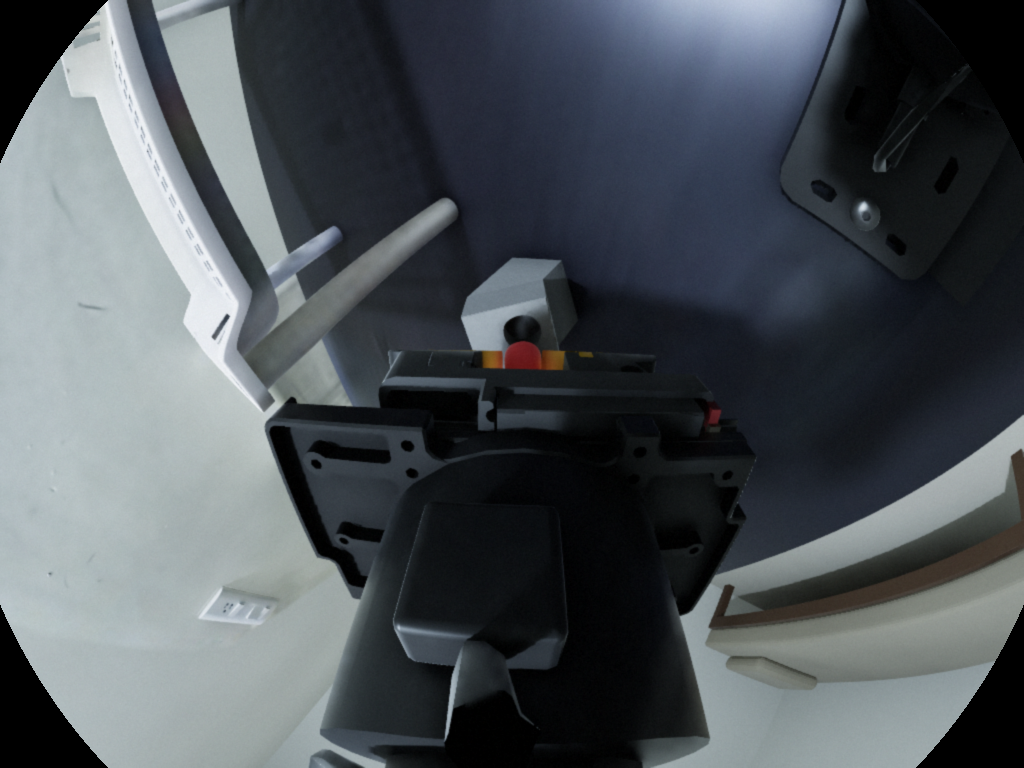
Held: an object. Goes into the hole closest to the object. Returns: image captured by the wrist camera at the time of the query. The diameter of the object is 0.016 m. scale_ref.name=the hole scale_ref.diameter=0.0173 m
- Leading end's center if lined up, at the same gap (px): [522, 344]
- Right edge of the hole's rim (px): [541, 332]
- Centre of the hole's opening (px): [522, 332]
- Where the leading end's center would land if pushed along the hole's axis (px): [522, 344]
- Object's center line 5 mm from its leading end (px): [522, 362]
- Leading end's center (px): [522, 356]
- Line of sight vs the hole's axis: 27°

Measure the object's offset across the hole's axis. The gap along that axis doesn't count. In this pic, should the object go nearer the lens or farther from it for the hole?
Nearer

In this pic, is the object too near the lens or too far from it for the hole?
Too far
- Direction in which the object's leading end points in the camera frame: [0.03, -0.57, 0.82]
